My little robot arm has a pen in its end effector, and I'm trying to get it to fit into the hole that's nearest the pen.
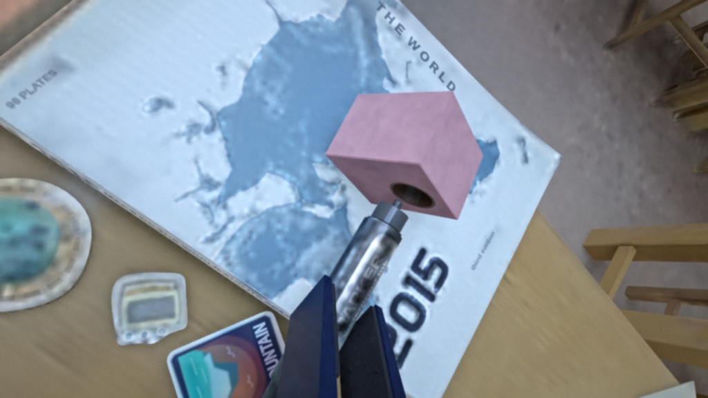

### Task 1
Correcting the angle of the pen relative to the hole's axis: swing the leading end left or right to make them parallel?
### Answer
left
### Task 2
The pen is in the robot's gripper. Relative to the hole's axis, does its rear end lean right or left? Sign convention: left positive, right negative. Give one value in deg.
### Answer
6
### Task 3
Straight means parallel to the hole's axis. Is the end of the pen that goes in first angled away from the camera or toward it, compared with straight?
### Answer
toward
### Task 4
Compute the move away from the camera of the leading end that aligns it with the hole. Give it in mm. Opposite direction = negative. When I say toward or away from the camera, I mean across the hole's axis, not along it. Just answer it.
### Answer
9
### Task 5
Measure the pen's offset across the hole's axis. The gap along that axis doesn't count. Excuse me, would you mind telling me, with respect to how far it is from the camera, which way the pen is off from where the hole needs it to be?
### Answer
Too near the camera
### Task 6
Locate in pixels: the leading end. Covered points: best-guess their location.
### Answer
(399, 199)
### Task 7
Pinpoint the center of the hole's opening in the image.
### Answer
(412, 195)
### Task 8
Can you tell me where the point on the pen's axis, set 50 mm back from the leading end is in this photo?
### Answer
(346, 291)
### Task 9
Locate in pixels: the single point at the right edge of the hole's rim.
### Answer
(432, 204)
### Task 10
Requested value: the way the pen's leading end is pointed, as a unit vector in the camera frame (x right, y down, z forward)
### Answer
[0.51, -0.84, 0.17]
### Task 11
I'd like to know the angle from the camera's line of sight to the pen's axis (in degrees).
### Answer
77°
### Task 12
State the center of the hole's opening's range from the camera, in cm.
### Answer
20.7 cm
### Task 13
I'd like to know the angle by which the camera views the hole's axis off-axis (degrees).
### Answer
68°
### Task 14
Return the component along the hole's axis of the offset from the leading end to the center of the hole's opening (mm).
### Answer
8 mm
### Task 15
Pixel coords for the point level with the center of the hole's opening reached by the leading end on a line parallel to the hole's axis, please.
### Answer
(406, 185)
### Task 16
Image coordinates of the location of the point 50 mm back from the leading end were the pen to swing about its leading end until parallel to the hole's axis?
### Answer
(355, 296)
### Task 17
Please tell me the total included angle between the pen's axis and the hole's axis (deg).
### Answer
10°
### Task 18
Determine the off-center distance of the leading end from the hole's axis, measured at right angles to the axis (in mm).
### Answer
10 mm
